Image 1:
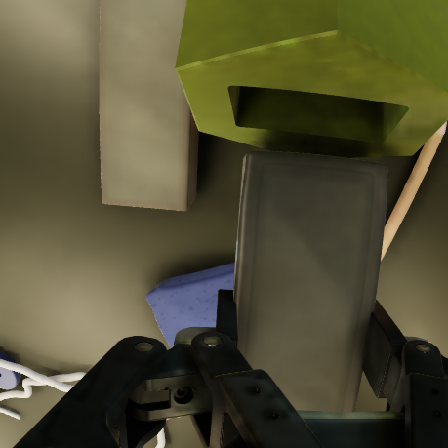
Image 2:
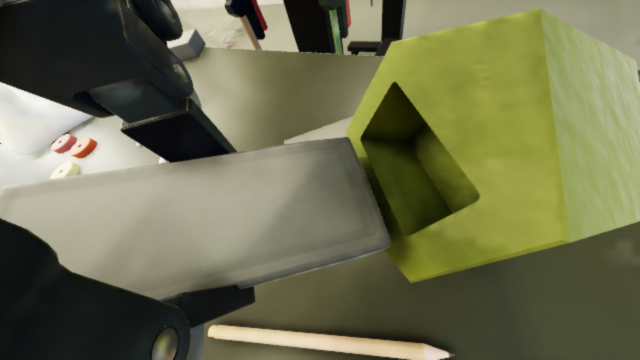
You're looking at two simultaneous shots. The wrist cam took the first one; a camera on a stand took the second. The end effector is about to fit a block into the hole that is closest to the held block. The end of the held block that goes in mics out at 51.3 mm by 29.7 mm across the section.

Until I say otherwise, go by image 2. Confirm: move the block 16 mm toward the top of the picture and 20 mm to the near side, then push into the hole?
Not yet. Tilt the block's rear end 8° toward the top of the picture and 11° to the near side, pivoting on its leading end. Roll it 6° counterclockwise, as seen from its rear end. Then make that move, and slide it straight in.

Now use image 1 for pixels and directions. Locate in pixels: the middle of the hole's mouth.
(314, 115)

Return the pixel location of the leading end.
(312, 157)

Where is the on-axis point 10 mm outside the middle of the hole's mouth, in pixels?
(313, 144)

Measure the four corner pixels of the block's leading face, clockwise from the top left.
(247, 146), (389, 162), (364, 166), (243, 154)

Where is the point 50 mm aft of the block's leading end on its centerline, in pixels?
(300, 290)

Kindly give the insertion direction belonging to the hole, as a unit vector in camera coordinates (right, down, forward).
[0.12, -0.99, 0.06]

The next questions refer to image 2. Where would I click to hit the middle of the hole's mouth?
(399, 158)

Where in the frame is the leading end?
(360, 196)

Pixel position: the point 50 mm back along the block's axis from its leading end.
(250, 219)

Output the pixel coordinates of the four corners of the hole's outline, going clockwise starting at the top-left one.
(394, 79), (482, 197), (405, 239), (358, 138)

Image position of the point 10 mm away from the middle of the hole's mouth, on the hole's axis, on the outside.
(378, 157)

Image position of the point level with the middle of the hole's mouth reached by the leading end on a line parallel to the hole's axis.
(370, 195)

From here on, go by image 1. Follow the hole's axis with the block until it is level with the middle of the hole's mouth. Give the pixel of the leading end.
(313, 143)
